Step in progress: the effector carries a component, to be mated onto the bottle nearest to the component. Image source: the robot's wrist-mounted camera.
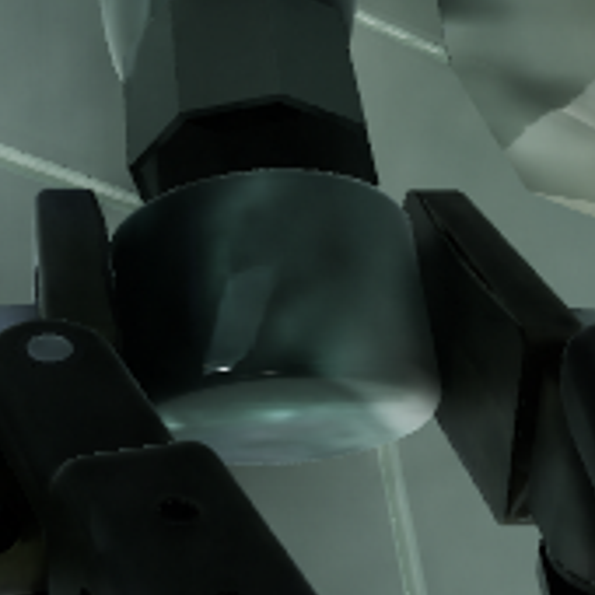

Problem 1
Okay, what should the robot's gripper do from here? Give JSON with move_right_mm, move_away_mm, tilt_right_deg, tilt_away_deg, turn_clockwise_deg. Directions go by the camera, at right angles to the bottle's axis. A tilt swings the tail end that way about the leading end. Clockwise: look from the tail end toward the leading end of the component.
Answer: {"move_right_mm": 1.0, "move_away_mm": 0.1, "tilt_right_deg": 0, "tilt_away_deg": -12, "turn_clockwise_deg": 0}
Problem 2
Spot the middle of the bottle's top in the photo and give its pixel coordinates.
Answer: [255, 177]
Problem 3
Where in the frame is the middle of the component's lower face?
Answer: [254, 230]
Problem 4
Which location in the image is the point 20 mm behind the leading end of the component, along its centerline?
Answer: [276, 395]
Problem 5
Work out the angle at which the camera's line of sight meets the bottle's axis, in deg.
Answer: 52°
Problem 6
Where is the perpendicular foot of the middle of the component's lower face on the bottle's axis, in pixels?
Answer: [262, 230]
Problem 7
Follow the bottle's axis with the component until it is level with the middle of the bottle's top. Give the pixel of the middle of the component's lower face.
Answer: [247, 177]
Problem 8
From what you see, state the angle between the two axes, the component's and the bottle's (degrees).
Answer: 12°
